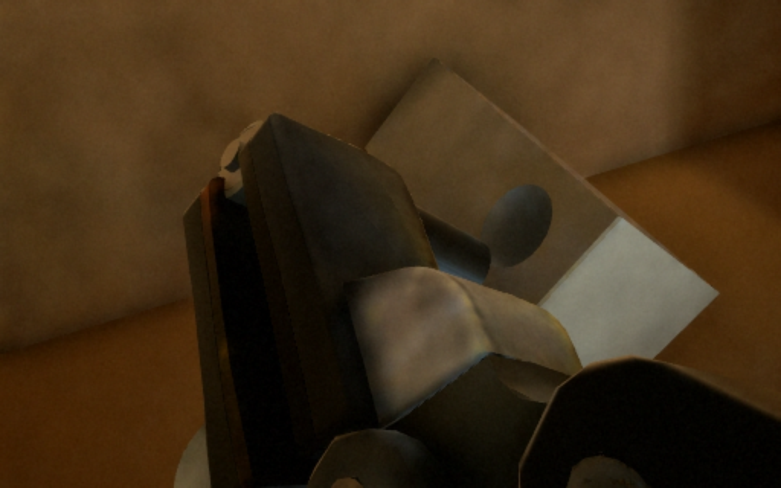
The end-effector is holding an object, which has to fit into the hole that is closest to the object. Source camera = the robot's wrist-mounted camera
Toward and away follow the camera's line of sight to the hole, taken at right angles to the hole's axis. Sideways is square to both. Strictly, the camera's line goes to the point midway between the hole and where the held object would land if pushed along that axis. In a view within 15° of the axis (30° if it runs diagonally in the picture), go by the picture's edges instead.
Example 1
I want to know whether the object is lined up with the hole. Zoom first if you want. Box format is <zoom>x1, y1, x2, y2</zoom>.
<zoom>310, 110, 670, 470</zoom>
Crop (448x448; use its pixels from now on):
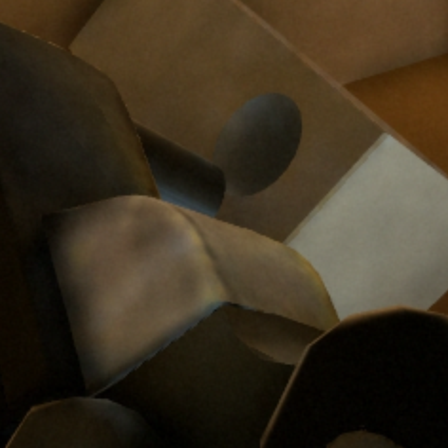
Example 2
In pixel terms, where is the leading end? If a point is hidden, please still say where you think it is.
(195, 199)
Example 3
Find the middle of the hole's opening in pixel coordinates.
(255, 144)
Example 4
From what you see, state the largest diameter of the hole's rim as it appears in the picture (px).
115 px
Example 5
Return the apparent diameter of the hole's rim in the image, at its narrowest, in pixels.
76 px
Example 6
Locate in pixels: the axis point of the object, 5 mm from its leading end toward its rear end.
(170, 186)
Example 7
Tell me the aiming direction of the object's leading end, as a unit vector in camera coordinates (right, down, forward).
[0.71, 0.34, 0.62]
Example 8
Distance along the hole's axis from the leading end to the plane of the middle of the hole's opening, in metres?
0.0067 m
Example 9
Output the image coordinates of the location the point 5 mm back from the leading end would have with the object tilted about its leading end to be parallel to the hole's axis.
(169, 184)
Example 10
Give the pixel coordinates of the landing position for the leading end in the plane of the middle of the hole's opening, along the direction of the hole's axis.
(229, 217)
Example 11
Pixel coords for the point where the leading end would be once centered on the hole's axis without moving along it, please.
(223, 123)
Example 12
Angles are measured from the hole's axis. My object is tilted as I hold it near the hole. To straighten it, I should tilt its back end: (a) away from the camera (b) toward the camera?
a
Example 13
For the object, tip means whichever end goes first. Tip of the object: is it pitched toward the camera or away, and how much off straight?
Away, 4°
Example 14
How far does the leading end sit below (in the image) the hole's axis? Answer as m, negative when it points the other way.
0.0103
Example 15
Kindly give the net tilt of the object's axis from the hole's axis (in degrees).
4°
